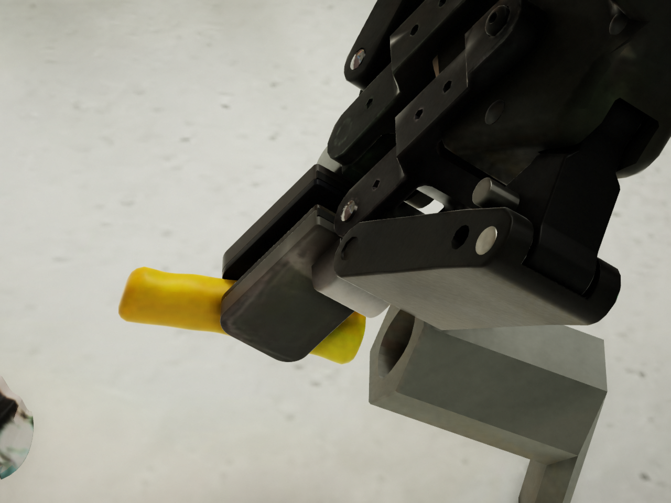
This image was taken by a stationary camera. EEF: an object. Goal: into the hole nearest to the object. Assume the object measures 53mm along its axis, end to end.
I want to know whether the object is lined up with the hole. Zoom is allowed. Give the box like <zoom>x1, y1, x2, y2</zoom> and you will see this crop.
<zoom>80, 143, 440, 503</zoom>
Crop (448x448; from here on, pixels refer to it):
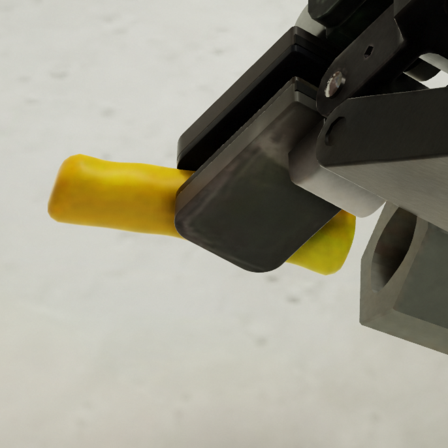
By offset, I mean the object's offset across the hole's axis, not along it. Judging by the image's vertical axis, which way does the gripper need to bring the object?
Up
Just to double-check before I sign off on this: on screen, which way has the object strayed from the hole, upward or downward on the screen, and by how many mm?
Downward, 2.0 mm
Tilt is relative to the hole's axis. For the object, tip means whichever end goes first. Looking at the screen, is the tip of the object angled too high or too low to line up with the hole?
Too high
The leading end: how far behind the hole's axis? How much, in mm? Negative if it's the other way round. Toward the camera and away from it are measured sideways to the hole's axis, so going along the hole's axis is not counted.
-5.0
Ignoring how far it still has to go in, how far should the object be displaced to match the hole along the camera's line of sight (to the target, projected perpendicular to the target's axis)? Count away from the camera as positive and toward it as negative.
+5.0 mm
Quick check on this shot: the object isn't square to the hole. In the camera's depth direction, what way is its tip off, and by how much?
Toward the camera, 5°
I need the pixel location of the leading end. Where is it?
x=350, y=241
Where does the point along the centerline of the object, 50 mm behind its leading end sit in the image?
x=71, y=187
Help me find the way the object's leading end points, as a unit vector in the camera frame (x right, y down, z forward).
[0.96, 0.19, 0.20]
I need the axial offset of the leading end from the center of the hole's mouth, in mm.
9.2 mm
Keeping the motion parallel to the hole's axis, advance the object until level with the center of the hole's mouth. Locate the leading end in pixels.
x=398, y=257
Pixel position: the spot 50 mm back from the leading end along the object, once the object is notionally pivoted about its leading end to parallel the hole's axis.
x=86, y=147
